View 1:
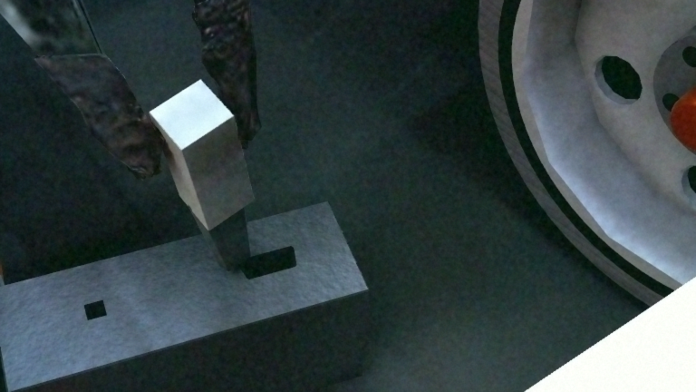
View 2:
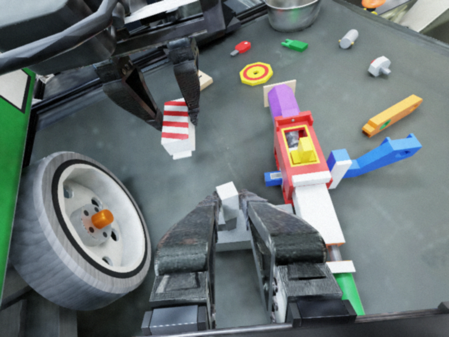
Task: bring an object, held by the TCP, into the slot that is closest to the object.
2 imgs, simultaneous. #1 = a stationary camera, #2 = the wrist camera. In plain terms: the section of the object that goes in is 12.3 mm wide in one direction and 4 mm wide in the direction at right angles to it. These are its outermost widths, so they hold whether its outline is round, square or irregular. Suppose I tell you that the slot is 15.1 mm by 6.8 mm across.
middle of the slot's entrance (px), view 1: (268, 262)

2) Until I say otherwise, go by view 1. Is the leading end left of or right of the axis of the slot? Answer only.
left

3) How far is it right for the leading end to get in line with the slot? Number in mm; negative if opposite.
8.2

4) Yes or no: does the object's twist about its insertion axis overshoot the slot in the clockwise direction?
No
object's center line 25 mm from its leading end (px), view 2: (230, 216)
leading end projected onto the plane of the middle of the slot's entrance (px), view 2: (231, 228)
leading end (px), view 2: (231, 227)
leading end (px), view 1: (236, 260)
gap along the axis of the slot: 2.1 mm

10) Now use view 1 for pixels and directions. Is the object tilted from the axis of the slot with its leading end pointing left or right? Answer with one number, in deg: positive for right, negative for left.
5

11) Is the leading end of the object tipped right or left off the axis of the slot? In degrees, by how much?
5° right
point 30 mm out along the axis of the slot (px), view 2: (216, 218)
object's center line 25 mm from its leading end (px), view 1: (221, 212)

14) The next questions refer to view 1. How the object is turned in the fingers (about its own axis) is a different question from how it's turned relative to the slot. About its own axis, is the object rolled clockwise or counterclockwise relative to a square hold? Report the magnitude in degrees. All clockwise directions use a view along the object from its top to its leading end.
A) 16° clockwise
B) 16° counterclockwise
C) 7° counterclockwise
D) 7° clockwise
B
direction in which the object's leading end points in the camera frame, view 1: [0.04, 0.50, 0.87]
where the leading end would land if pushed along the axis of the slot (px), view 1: (236, 265)
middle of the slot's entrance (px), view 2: (223, 227)

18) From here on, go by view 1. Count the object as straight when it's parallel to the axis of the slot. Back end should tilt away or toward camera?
away

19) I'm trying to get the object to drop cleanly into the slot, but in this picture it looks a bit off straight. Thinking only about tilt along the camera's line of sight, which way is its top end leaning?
Toward the camera
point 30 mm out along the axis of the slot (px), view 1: (265, 187)

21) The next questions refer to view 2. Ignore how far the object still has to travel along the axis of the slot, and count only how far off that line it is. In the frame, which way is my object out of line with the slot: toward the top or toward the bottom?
bottom
